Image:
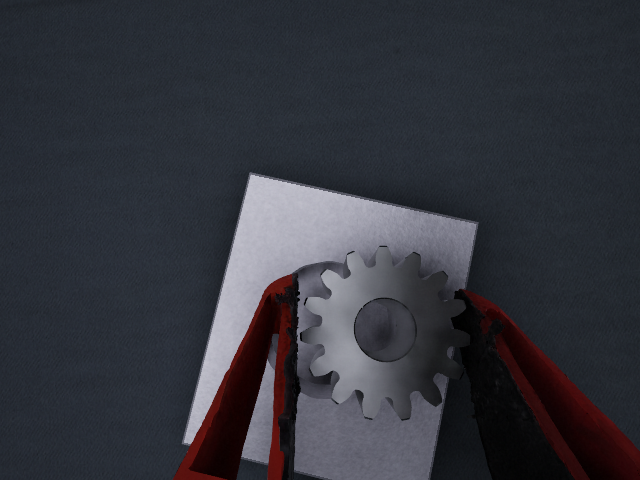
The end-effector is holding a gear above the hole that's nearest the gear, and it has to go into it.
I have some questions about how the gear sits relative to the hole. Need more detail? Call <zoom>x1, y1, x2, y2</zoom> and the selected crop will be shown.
<zoom>140, 100, 520, 480</zoom>
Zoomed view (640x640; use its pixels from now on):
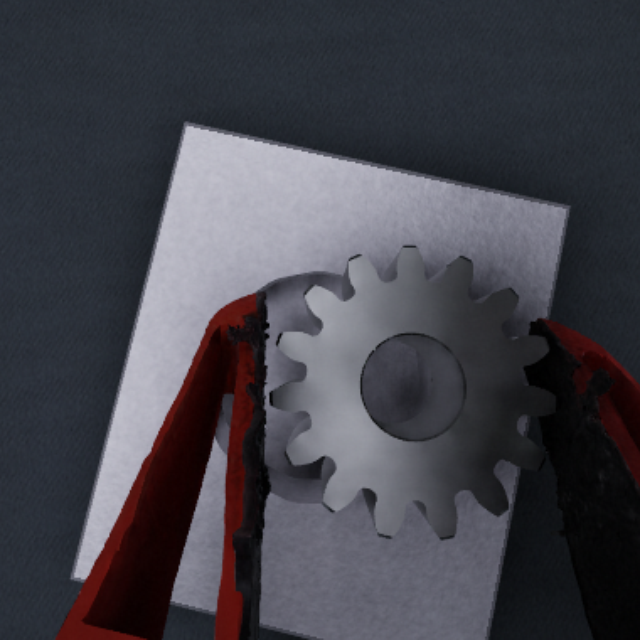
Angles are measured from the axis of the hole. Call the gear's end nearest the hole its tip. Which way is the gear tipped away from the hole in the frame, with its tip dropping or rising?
dropping
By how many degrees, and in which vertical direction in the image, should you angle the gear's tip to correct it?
7° up
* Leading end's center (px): x=391, y=381
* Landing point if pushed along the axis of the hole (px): x=388, y=377
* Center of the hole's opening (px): x=318, y=386
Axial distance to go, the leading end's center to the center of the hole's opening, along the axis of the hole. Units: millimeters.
Can't tell exactly from nearly end-on: roughly 0 to 13 mm. A look from the side would settle it.
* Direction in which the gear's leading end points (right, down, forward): [0.02, 0.21, 0.98]
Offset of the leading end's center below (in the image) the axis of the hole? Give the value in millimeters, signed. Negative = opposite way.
-2
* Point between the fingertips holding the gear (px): x=401, y=340
